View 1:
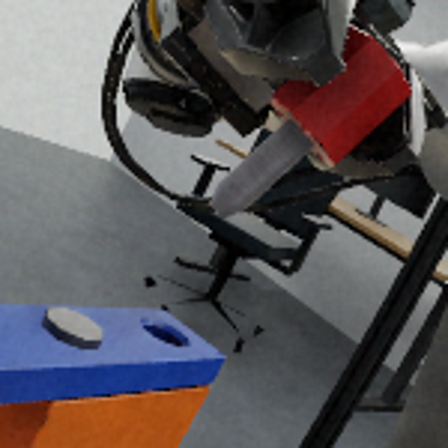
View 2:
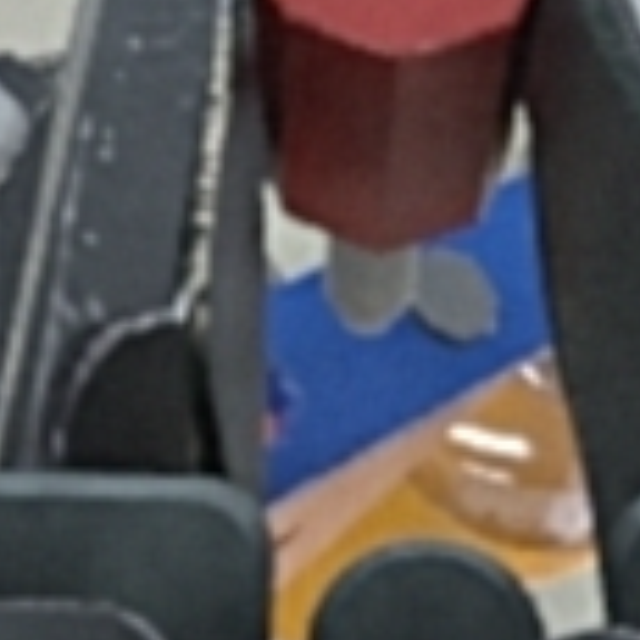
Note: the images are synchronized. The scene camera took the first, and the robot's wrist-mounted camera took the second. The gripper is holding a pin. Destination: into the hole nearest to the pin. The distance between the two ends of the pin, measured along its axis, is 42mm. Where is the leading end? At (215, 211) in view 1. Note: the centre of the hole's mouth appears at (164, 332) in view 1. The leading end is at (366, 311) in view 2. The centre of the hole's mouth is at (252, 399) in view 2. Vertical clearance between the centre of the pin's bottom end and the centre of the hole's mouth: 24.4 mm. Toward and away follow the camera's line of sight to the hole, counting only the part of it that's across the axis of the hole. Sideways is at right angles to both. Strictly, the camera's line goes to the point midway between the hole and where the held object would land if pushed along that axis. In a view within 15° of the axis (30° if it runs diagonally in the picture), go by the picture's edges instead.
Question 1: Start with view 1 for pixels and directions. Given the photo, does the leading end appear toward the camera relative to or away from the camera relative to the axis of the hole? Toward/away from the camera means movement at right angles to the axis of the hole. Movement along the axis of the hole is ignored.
Away
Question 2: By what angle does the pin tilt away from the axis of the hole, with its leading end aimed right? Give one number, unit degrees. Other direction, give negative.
-21
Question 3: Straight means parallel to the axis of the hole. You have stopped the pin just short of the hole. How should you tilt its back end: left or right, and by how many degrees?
Left, 21°
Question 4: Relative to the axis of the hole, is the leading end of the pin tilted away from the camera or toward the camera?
Toward
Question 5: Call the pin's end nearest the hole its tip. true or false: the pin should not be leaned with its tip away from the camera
false
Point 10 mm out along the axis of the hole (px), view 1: (188, 286)
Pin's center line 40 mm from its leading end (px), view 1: (371, 67)
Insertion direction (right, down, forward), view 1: [-0.42, 0.87, 0.25]
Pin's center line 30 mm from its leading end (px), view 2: (387, 68)
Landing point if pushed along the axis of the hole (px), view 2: (253, 437)
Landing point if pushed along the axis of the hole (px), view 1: (159, 323)
